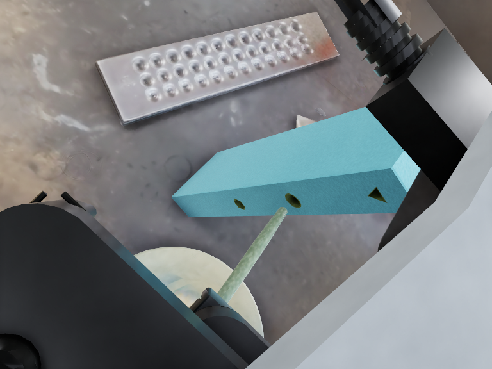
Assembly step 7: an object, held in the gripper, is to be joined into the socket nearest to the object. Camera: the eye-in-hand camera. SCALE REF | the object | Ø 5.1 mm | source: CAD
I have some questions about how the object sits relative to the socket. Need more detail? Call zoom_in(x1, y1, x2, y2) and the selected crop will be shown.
zoom_in(240, 160, 340, 260)
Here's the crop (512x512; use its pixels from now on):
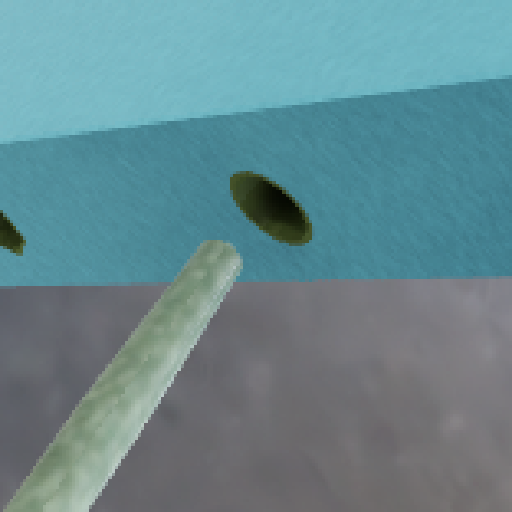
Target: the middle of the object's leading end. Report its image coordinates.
x=225, y=250
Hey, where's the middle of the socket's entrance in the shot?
x=270, y=208
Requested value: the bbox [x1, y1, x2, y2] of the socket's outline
[234, 175, 306, 240]
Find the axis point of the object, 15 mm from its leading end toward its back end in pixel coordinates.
x=144, y=367
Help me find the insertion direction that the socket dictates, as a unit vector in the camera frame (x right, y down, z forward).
[0.62, -0.66, 0.42]
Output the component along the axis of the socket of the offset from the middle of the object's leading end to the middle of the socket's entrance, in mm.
5
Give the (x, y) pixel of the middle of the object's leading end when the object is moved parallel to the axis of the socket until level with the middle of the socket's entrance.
x=262, y=206
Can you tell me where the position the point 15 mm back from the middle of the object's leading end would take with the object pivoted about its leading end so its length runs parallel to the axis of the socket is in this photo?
x=119, y=375
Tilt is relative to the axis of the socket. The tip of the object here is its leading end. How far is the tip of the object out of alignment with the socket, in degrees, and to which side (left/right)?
4 degrees, left
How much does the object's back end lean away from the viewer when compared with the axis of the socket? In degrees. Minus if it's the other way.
-14
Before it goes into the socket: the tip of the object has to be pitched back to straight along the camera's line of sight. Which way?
Toward the lens
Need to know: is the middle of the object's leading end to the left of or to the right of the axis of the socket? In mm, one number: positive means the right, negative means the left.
-1
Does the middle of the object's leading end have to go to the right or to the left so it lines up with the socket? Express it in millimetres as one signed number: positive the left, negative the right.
-1
